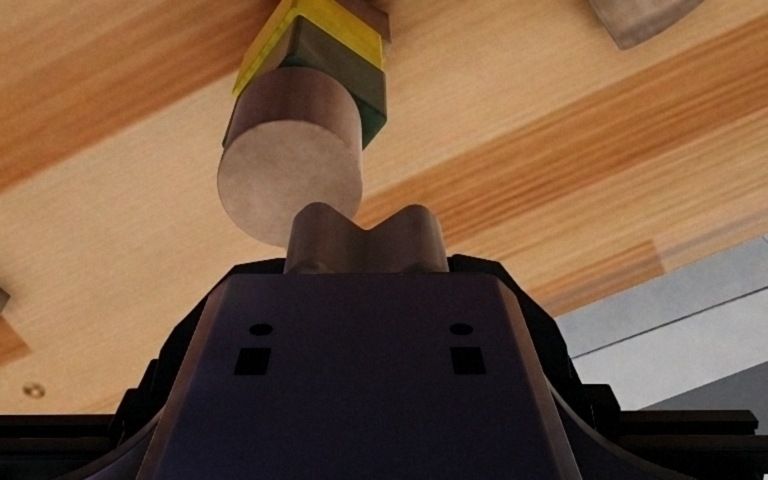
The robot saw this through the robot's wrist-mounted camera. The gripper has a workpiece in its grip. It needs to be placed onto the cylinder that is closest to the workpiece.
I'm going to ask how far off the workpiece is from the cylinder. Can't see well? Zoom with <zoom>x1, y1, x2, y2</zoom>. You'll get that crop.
<zoom>160, 20, 600, 460</zoom>
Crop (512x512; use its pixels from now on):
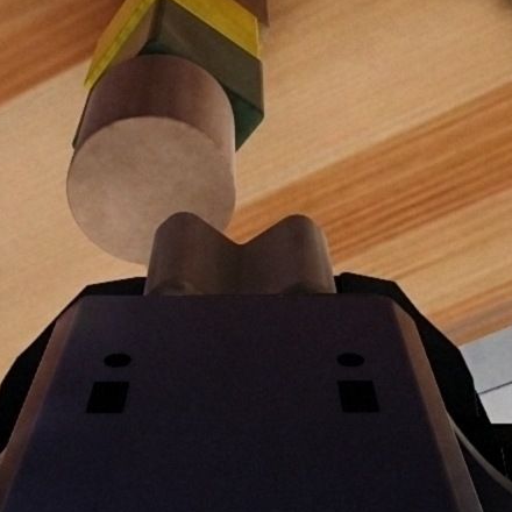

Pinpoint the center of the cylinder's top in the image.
x=151, y=194

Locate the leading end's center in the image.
x=238, y=290

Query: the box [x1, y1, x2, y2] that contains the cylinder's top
[65, 115, 236, 266]

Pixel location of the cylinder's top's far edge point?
x=147, y=267

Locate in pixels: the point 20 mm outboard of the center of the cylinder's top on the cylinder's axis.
x=141, y=255

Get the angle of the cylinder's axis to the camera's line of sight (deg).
28°

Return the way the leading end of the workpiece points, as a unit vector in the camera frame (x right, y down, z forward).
[-0.02, -0.41, 0.91]

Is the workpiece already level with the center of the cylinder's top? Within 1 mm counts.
no

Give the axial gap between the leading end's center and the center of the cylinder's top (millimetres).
22 mm

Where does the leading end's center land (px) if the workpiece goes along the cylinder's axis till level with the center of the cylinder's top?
x=239, y=221

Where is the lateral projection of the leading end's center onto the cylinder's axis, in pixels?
x=140, y=262

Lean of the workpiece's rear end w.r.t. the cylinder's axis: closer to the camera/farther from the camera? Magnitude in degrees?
closer, 7°

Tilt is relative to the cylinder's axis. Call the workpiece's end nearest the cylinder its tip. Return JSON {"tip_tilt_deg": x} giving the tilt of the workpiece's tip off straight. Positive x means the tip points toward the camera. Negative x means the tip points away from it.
{"tip_tilt_deg": -7}

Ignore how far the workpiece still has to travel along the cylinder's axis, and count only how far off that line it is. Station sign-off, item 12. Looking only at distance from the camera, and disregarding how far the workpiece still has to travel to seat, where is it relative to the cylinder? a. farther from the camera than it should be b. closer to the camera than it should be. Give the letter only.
a

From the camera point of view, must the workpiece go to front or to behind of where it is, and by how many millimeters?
To front, 4 mm
